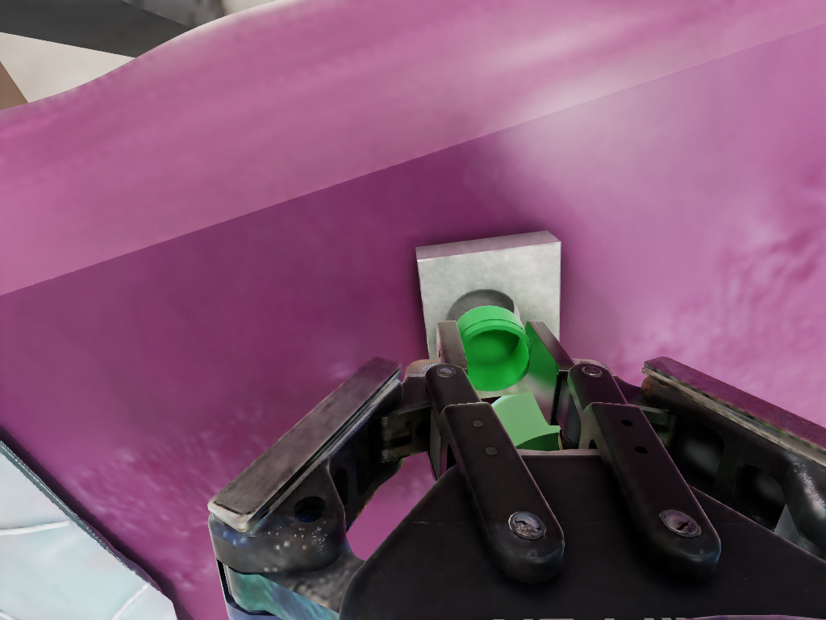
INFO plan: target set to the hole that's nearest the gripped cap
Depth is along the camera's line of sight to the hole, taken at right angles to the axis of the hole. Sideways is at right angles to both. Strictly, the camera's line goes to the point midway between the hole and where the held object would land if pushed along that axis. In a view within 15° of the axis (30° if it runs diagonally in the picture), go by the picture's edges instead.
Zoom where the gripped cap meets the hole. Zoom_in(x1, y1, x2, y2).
zoom_in(430, 260, 590, 420)
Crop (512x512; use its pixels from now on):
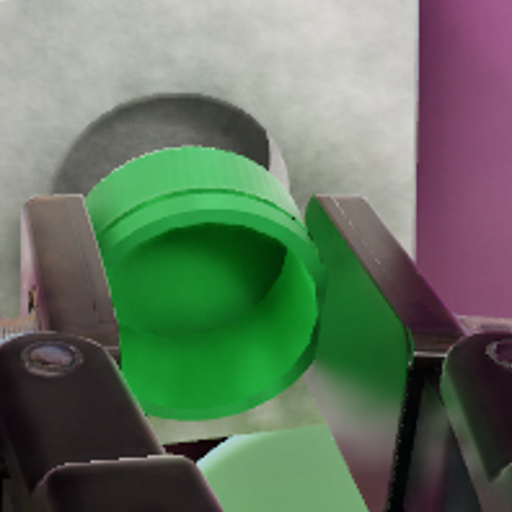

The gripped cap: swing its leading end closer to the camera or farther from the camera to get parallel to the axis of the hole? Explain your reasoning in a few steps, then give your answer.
If it were straight, the gripped cap would be seen about 30° from end-on
It's seen about 34° from end-on
Its rear end leans 34 - 30 = 4° farther from the camera, so its leading end points closer to the camera
Answer: Farther

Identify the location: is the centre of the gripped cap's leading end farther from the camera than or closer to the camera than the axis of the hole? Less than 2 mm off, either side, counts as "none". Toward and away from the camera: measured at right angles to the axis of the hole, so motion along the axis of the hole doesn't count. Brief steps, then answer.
Leading end at x=180, y=242, hole at x=168, y=204
Gap along the axis ≈ 2.5 mm
Pushed straight in, it lands at x=176, y=232
Its miss has a component of 29.6 px farther from the camera
Scale that way ≈ 7.05 px/mm
Offset = 29.6 / 7.05 = 4.2 mm
Answer: Farther
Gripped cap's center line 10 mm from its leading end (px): x=193, y=287
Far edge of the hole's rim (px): x=204, y=301
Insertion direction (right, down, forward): [-0.03, -0.42, 0.91]
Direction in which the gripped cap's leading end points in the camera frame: [-0.01, -0.49, 0.87]
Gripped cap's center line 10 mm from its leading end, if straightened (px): x=195, y=281
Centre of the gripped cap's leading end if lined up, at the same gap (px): x=171, y=213
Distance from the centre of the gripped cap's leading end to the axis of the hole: 4.2 mm
